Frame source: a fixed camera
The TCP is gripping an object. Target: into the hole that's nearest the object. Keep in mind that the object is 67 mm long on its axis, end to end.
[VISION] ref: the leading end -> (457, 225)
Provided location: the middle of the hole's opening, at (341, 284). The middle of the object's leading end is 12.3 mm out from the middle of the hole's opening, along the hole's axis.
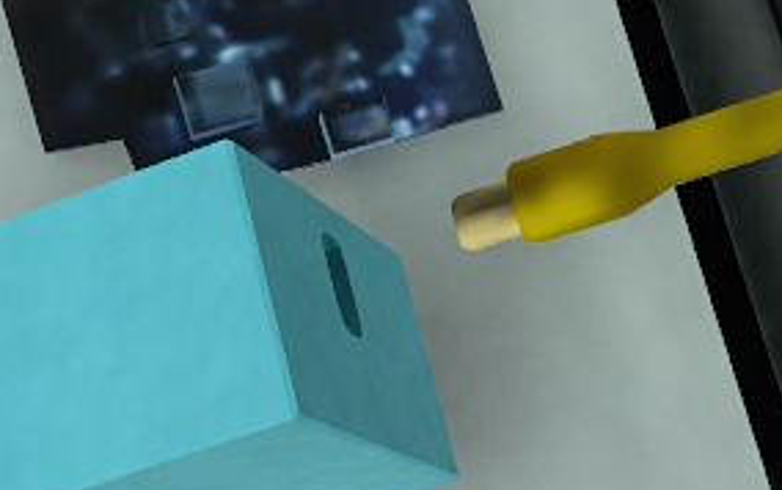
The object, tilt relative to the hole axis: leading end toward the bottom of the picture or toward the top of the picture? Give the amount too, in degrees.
1° up
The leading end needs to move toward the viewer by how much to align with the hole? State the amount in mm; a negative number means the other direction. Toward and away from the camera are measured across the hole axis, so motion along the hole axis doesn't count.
8.1
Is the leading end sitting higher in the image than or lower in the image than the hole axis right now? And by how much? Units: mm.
1.9 mm higher
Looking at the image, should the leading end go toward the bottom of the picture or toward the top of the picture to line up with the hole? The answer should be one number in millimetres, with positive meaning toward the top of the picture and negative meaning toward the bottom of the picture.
-1.9
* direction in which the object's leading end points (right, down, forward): [-0.93, 0.30, 0.22]
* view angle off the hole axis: 75°
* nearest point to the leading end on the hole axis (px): (448, 247)
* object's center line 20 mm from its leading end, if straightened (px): (628, 165)
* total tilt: 1°
